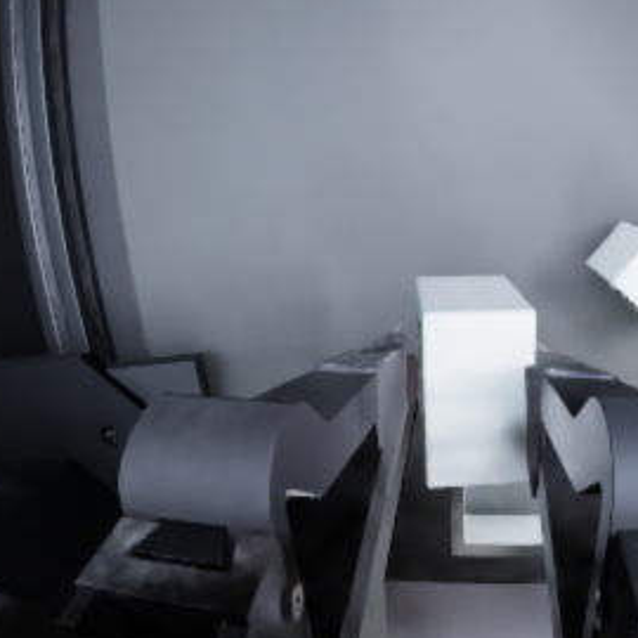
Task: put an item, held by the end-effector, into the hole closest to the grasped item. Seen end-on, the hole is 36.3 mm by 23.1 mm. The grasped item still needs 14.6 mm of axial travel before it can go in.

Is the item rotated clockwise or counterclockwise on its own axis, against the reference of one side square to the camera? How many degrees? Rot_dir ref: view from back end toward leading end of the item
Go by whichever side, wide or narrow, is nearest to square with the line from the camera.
7° counterclockwise
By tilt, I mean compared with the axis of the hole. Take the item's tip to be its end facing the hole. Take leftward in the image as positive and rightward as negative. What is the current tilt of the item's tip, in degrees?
-2°
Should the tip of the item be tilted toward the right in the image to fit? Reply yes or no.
no
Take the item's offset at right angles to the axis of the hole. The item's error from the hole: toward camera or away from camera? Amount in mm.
Toward camera, 2 mm.
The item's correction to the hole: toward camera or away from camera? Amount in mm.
Away from camera, 2 mm.
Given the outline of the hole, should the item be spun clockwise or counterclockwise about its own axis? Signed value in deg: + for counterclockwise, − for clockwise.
-7
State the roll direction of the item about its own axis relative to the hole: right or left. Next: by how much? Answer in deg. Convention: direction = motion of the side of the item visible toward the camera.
7° right
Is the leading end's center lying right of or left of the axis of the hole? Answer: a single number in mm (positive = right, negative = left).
-10
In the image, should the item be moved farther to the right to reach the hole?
Yes
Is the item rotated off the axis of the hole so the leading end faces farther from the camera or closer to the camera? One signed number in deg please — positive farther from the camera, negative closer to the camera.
0
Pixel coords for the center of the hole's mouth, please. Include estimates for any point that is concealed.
(512, 500)
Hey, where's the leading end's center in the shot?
(468, 449)
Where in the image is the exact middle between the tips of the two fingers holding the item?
(468, 370)
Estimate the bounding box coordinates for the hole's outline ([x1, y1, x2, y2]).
[463, 463, 571, 544]
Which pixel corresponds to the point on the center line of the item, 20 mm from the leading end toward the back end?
(468, 365)
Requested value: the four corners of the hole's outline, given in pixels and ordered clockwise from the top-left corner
(463, 463), (551, 464), (571, 544), (463, 543)
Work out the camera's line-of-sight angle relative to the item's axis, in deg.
63
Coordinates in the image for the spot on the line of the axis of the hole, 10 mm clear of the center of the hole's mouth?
(514, 463)
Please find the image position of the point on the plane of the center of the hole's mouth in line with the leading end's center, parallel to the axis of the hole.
(467, 503)
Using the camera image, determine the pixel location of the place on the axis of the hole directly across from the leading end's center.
(515, 446)
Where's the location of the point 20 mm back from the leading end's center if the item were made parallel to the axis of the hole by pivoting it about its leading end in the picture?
(471, 365)
